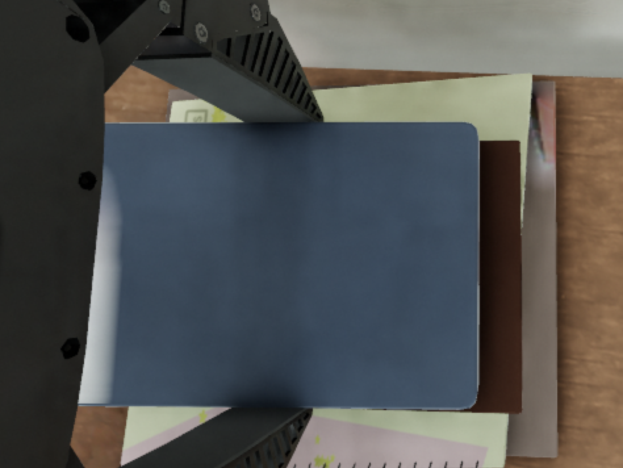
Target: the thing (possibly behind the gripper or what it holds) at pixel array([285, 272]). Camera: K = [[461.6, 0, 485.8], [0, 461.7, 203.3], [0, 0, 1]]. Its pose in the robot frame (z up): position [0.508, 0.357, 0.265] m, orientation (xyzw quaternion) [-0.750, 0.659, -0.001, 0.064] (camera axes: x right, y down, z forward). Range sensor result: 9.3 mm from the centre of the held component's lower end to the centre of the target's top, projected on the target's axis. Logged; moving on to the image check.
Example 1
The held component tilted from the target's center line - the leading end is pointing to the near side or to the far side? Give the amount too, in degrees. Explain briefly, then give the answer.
If it were straight, the held component would be seen about 28° from end-on
It's seen about 24° from end-on
Its tail end leans 28 - 24 = 4° to the near side, so its leading end points to the far side
=> far side, 4°

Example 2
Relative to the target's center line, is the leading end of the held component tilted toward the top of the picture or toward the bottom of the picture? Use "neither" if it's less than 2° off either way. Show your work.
Leading end at [288, 259]
10 mm back along its center line: [276, 260]
If it were straight, that would be at [275, 260]
The difference has a component of 0.2 px toward the bottom of the picture
At about 2.7 px/mm, that's 0.2 / 2.7 = 0.1 mm
Its tail end leans asin(0.1 / 10) = 1° that way, so its leading end points toward the top of the picture
=> neither

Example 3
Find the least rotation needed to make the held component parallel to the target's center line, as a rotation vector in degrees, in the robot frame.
[-4, 0, 0]

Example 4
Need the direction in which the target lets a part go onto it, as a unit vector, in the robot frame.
[0.00, 0.00, -1.00]

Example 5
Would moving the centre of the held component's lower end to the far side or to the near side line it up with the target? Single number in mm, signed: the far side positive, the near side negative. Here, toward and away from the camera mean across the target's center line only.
6.6

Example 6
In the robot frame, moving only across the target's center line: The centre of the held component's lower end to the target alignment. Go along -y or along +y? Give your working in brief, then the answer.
Move toward the bottom of the picture ≈ 4.8 mm, along [-0.98, -0.20, 0.00]
Move to the far side ≈ 6.6 mm, along [-0.20, 0.98, 0.00]
y: 4.8 × -0.2 + 6.6 × 0.98 = 5.5 mm
=> +y

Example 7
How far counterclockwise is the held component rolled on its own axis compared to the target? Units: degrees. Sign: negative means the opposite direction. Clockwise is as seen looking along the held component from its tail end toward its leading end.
0

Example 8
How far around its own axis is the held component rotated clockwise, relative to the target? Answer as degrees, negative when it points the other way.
0

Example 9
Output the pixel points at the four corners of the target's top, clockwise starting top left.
[77, 147], [521, 138], [523, 416], [55, 402]

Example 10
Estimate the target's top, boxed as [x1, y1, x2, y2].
[55, 138, 523, 416]

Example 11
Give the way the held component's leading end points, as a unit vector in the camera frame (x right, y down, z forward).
[0.02, 0.09, 1.00]

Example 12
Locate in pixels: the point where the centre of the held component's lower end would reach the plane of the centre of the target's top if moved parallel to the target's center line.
[300, 259]
